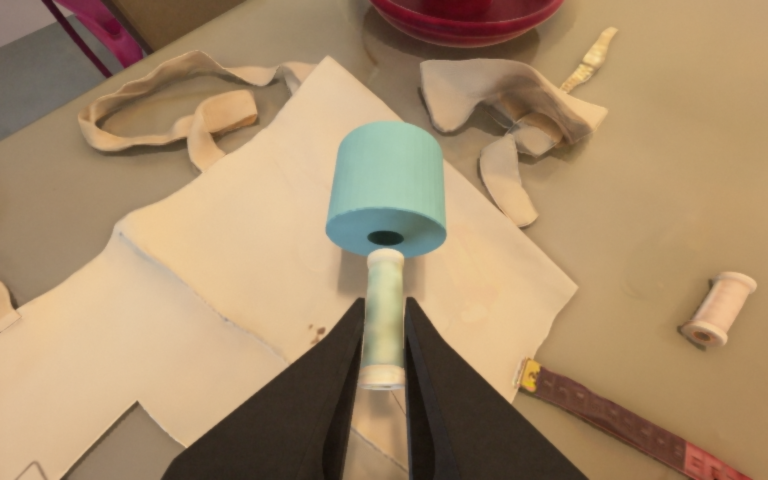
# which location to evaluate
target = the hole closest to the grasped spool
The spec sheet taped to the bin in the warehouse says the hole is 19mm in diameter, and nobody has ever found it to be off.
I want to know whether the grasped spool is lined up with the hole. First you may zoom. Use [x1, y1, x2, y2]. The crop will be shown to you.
[270, 170, 510, 410]
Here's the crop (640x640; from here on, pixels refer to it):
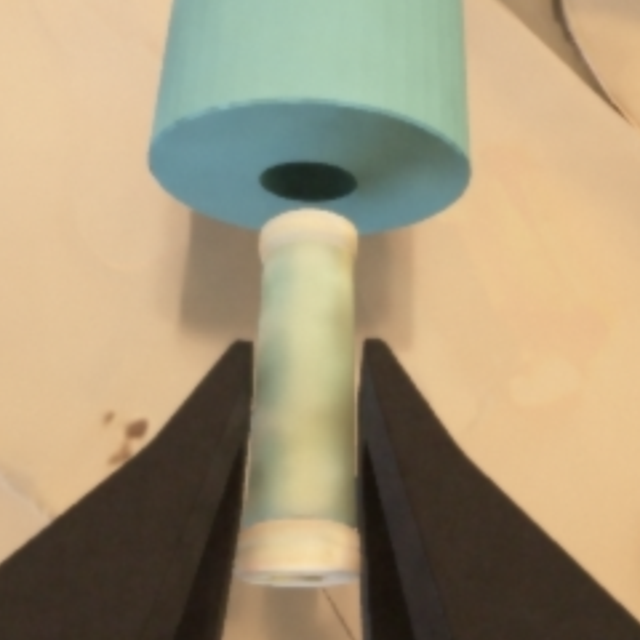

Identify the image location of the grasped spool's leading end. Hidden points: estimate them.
[308, 232]

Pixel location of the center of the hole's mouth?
[308, 182]

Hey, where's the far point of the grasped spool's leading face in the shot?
[307, 256]

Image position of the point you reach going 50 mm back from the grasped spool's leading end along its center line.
[300, 525]

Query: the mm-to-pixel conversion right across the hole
5.2

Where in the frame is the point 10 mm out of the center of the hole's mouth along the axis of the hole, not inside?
[305, 231]

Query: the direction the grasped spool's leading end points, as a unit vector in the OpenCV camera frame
[0.03, -0.81, 0.58]

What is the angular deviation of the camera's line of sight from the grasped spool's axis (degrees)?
58 deg

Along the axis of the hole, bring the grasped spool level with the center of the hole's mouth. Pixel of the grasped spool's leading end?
[311, 182]

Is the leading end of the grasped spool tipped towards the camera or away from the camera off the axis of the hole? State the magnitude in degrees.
away, 12 deg

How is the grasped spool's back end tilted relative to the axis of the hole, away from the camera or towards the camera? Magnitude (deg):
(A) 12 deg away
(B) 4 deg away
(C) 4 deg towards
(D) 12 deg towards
D
